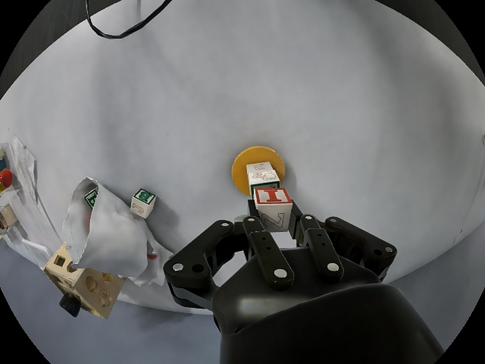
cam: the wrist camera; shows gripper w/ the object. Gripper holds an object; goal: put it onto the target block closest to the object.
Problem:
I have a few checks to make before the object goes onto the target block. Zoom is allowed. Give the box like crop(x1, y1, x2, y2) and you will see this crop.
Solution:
crop(220, 140, 320, 240)
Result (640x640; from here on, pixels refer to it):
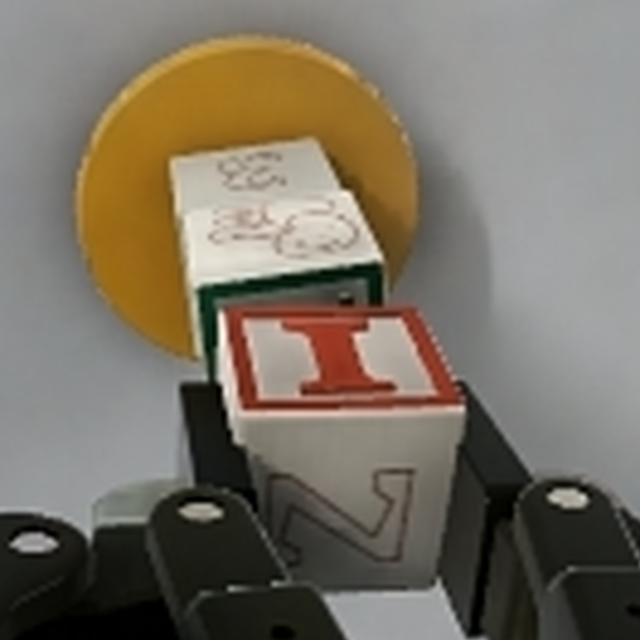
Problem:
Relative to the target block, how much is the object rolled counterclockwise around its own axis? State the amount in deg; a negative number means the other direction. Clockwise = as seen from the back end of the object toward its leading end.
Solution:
-8
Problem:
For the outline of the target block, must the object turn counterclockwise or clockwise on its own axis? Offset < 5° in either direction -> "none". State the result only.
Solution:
Counterclockwise
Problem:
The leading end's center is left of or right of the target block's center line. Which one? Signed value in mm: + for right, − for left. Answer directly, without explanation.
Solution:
0.8
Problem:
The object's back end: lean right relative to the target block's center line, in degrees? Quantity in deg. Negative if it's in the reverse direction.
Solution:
0
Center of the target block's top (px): x=297, y=356
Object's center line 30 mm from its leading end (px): x=344, y=508
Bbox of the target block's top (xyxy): [190, 256, 394, 449]
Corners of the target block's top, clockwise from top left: x=190, y=283, x=385, y=256, x=394, y=423, x=213, y=449
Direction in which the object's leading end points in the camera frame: [-0.02, -0.41, 0.91]
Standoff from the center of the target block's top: 7.9 mm
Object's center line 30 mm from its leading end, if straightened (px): x=344, y=508
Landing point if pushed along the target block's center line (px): x=305, y=367
